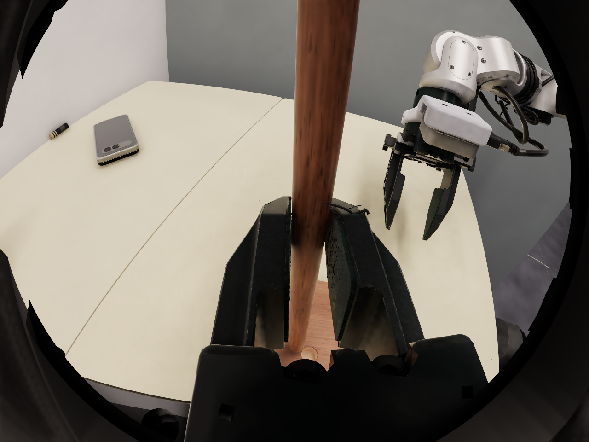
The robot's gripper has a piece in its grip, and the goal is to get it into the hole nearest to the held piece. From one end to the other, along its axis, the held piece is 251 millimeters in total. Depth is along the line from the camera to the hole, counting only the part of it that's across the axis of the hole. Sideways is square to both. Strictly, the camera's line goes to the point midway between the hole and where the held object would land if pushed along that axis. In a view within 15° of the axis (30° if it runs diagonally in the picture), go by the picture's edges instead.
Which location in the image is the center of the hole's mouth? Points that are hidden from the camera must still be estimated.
(309, 354)
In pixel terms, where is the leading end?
(296, 345)
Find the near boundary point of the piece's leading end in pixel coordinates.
(293, 351)
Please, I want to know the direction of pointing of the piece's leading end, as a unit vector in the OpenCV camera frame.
[-0.02, 0.64, 0.76]
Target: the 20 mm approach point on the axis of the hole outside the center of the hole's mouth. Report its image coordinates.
(313, 345)
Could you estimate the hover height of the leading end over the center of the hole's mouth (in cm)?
0.60 cm
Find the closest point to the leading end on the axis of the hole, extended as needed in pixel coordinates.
(310, 351)
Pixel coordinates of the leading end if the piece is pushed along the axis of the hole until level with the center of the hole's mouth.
(295, 347)
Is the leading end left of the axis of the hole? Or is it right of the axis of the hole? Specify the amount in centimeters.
left, 1.20 cm
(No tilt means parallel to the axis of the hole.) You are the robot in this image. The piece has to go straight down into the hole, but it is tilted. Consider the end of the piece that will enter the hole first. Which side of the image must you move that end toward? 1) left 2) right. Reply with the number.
1
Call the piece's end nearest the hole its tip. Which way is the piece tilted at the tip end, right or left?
Right
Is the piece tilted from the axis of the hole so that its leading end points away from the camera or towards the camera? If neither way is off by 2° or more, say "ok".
away
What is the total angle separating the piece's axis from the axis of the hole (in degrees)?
7°
